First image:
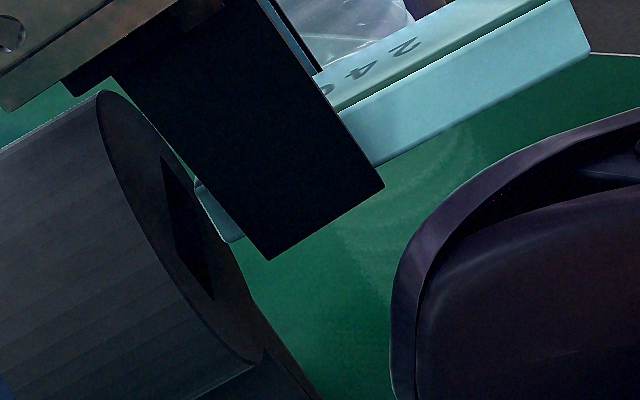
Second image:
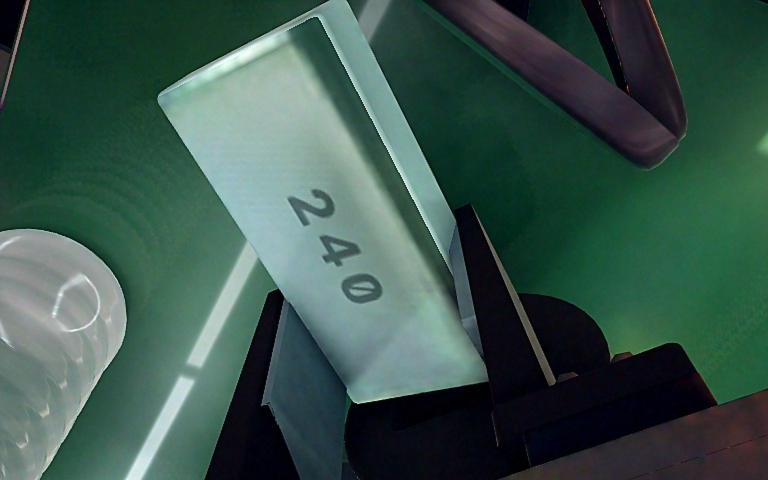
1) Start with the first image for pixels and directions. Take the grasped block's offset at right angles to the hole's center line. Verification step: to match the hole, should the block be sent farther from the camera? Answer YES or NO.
NO
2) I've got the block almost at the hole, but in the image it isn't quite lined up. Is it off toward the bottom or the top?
top
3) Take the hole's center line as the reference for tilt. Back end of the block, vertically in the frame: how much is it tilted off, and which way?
1.7°, down
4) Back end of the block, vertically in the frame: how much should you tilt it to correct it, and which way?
1.7°, up
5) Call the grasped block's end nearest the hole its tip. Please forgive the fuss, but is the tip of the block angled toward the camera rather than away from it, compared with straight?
Yes
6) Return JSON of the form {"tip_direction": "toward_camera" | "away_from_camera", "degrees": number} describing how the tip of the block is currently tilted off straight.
{"tip_direction": "toward_camera", "degrees": 1.7}
